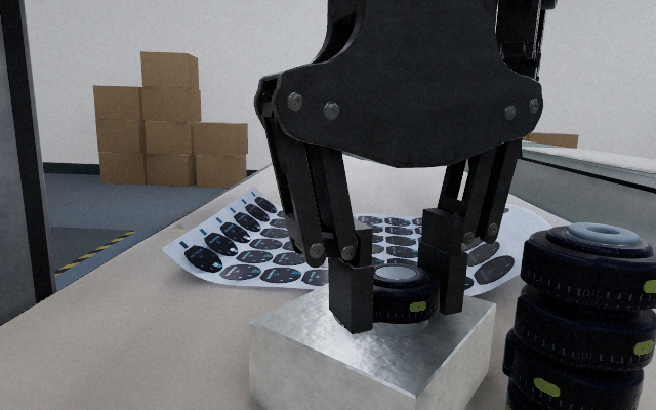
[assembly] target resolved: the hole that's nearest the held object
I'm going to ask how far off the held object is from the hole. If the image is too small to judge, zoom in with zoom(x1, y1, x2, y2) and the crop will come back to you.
zoom(300, 200, 500, 400)
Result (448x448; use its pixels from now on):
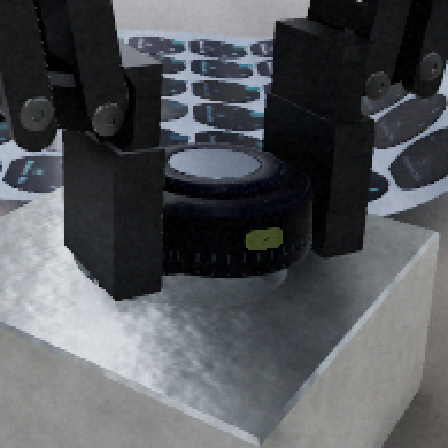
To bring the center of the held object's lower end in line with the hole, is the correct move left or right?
left
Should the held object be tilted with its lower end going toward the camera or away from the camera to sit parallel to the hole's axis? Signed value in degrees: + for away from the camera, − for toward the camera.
2.2
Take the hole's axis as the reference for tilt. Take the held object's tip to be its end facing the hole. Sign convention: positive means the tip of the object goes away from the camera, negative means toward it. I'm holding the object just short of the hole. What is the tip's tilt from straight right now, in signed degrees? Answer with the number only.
-2.2
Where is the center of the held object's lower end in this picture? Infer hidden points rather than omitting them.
(207, 238)
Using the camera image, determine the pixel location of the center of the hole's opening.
(179, 255)
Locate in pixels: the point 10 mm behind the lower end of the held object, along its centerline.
(208, 176)
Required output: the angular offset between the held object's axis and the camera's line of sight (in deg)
67.0°
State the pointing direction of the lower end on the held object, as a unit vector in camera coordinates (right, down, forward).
[0.01, 0.99, 0.16]
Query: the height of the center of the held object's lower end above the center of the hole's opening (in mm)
3.8 mm
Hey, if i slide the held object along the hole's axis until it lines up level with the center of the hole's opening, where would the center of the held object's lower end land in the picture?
(206, 261)
